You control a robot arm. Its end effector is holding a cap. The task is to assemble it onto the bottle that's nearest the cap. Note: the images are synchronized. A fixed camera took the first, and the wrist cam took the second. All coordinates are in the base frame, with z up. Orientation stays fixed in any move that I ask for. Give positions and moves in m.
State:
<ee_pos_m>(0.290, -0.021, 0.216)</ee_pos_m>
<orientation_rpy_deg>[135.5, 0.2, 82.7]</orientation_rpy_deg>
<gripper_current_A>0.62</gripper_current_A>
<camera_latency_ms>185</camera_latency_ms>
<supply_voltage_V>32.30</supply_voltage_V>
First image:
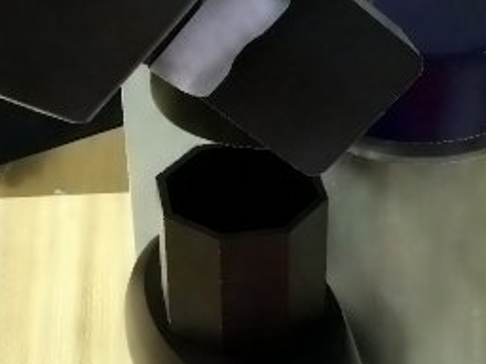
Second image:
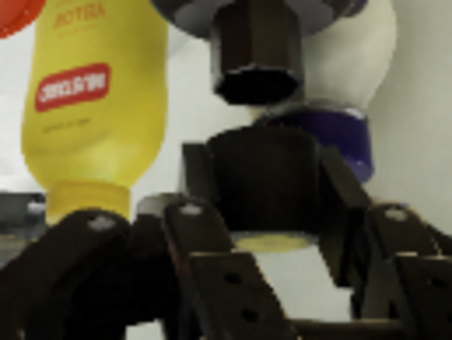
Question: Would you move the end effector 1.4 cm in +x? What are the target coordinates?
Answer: (0.304, -0.021, 0.216)
